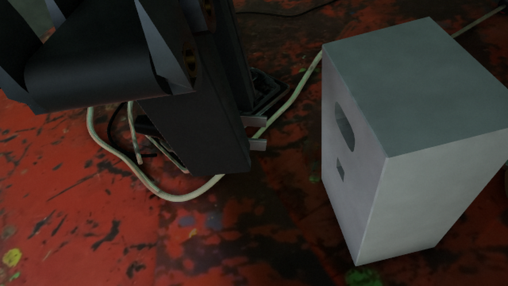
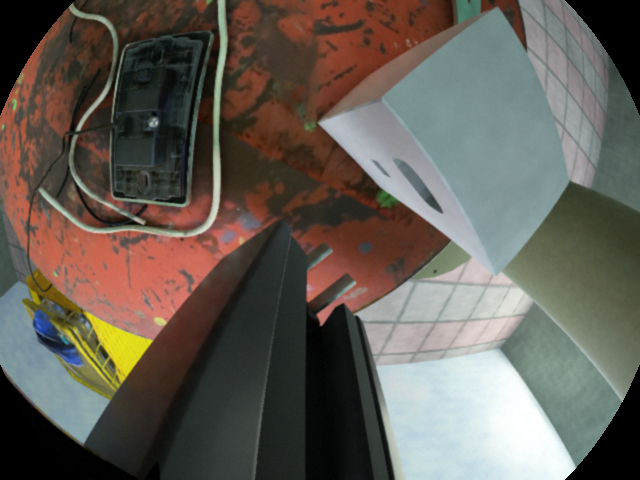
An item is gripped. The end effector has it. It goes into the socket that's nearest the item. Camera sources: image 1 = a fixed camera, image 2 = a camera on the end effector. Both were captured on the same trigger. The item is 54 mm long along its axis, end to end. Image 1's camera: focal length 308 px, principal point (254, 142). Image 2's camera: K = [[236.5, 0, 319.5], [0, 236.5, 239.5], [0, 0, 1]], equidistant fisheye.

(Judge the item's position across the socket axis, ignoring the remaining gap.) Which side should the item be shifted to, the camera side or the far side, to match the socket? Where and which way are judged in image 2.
The far side, 6 mm.

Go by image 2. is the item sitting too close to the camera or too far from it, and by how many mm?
too close to the camera, 6 mm

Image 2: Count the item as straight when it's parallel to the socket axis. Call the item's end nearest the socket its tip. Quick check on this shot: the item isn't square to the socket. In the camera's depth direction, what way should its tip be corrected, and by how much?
Toward the camera, 18.0°

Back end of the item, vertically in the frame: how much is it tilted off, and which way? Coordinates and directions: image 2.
4.1°, up

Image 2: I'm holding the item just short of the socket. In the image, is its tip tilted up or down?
Down
